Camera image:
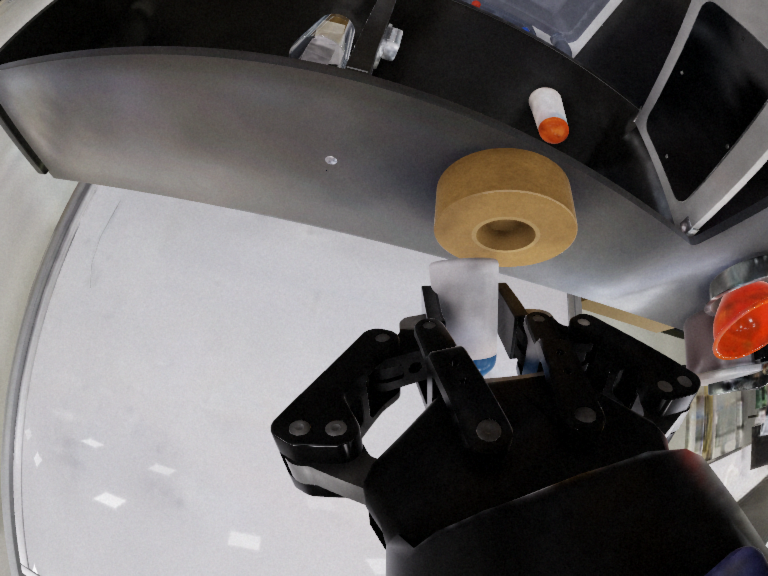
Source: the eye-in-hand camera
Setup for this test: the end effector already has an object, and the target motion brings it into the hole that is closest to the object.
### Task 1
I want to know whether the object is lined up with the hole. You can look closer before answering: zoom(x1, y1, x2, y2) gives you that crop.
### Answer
zoom(250, 80, 570, 400)
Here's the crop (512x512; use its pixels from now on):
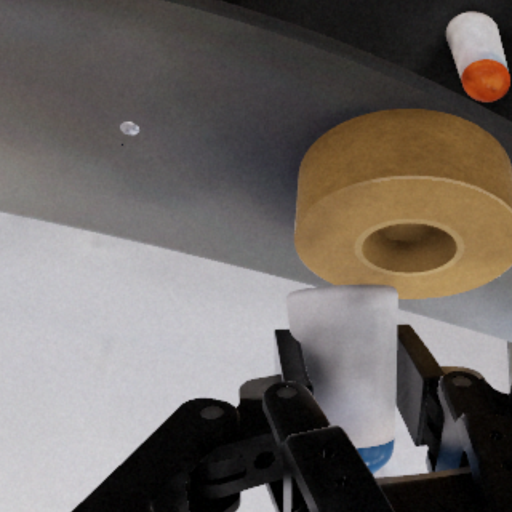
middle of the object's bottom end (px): (341, 289)
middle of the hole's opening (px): (409, 249)
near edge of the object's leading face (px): (338, 284)
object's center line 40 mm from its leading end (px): (347, 419)
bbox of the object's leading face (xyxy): [286, 283, 396, 294]
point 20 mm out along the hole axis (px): (410, 299)
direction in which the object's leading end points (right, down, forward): [-0.05, -1.00, 0.01]
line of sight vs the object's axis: 85.3°
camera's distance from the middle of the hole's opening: 19.9 cm
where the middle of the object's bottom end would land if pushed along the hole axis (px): (343, 212)
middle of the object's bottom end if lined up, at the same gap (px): (410, 321)
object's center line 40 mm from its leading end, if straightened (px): (333, 418)
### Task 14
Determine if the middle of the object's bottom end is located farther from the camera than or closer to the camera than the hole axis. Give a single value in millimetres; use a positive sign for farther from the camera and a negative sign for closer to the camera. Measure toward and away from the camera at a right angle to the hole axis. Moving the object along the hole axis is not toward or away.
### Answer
-24
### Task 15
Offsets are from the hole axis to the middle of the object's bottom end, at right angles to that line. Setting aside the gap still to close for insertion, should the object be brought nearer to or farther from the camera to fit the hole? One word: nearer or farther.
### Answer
farther
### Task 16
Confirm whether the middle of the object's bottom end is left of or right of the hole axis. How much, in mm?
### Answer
left, 23 mm
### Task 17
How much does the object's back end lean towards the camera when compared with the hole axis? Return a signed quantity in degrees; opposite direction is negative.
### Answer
-21.9
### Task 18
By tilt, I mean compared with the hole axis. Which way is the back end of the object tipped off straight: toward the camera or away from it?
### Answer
The back end is tipped away from the camera.
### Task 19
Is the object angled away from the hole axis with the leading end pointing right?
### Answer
no
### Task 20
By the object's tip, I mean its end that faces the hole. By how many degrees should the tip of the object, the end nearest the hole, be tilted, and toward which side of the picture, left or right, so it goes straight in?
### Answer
4.7° to the right
